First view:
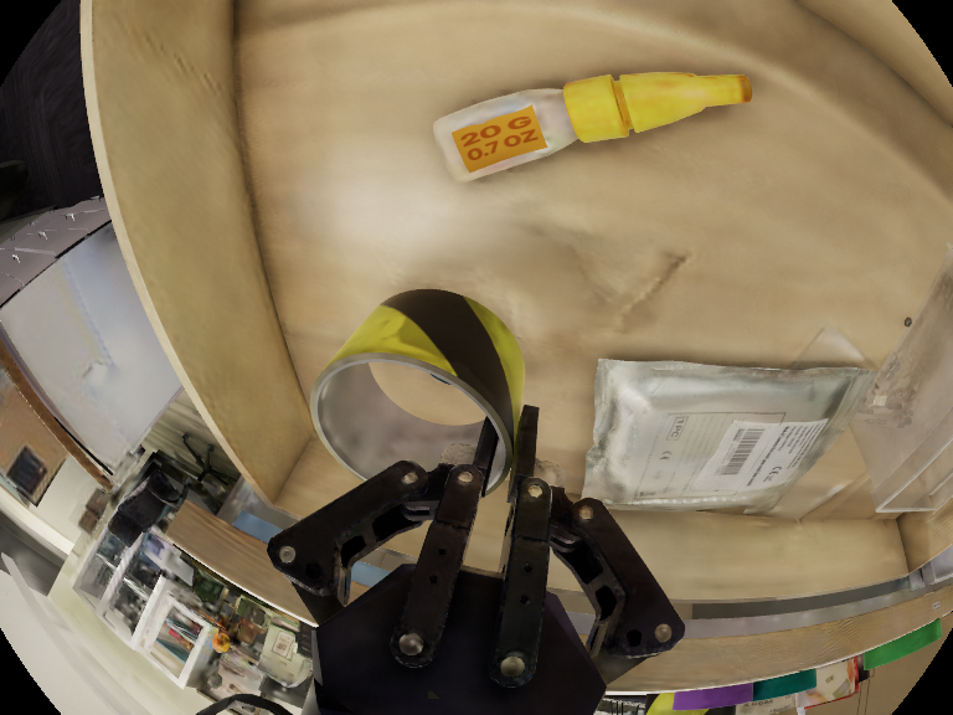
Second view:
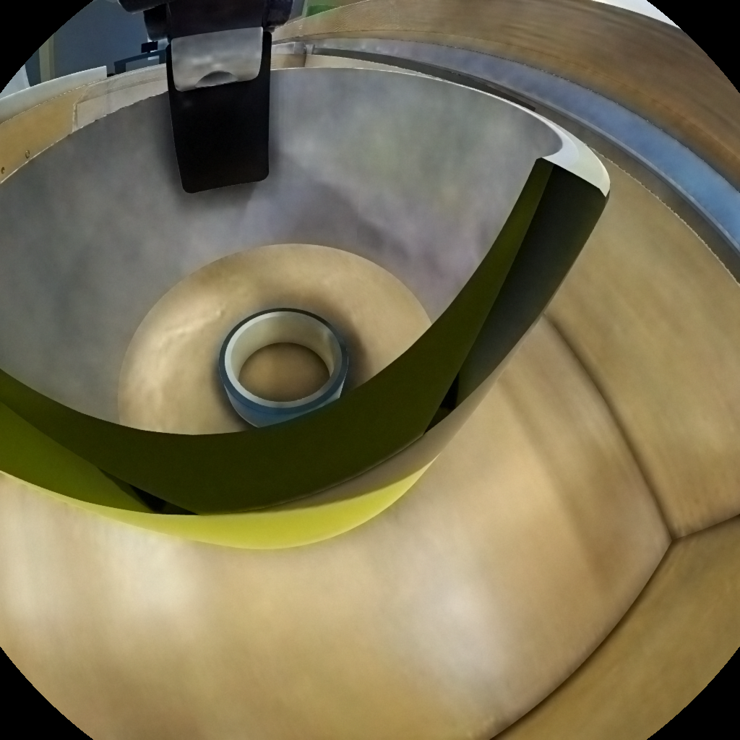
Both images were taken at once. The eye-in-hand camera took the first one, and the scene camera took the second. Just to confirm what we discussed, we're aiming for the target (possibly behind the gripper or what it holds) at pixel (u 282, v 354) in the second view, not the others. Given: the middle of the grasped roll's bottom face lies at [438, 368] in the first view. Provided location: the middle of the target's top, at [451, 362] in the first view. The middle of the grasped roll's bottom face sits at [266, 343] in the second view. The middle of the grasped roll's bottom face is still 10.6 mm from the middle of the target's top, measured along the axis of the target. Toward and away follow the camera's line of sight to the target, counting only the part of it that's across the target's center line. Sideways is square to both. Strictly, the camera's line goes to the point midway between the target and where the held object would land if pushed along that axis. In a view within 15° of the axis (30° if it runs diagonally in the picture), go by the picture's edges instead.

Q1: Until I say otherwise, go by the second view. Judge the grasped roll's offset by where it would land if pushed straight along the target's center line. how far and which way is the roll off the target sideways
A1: 3.7 mm left
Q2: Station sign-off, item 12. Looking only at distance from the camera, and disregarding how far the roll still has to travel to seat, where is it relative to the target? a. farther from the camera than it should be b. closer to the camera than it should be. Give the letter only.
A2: b
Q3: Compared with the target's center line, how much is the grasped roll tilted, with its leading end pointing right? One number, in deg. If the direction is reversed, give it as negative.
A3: 7
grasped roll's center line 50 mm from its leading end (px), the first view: [406, 439]
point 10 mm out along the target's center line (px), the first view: [445, 375]
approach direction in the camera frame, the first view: [0.23, -0.64, 0.74]
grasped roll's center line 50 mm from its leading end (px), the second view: [217, 106]
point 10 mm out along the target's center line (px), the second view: [282, 329]
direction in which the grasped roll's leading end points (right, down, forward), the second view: [-0.08, 0.55, 0.83]
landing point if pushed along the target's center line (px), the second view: [269, 369]
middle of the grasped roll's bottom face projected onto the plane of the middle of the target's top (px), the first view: [444, 354]
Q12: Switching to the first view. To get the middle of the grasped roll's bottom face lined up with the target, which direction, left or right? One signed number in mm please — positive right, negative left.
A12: 4.8
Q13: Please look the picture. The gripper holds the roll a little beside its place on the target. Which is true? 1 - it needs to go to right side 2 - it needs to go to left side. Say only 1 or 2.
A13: 1
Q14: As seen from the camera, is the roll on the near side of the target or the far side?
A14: near
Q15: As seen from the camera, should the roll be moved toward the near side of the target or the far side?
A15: far
